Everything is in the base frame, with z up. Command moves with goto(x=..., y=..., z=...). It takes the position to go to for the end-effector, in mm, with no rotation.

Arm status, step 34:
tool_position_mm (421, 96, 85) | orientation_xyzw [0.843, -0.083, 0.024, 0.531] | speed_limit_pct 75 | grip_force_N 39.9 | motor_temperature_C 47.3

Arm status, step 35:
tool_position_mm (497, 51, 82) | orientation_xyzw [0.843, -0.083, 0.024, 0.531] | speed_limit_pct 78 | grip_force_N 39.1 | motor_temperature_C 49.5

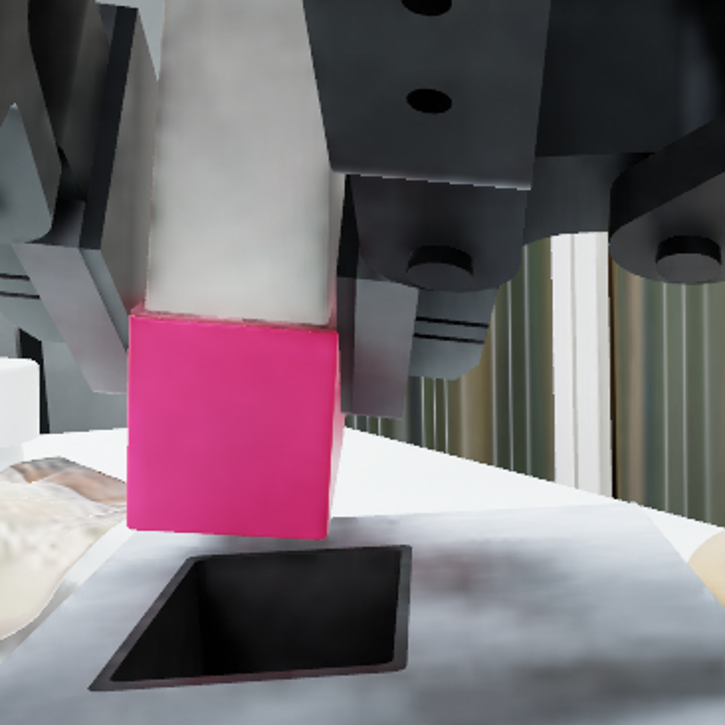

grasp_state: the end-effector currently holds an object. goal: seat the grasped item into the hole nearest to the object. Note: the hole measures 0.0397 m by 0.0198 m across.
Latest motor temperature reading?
49.5 C

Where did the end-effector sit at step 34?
(421, 96, 85)

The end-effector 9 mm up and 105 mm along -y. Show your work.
Now at (497, 51, 82)
Move by (0, -105, 9)
x: 497 + 0 = 497
y: 51 - 105 = -54
z: 82 + 9 = 91
Final answer: goto(x=497, y=-54, z=91)

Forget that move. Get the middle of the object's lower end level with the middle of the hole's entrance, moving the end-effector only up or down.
goto(x=497, y=51, z=75)
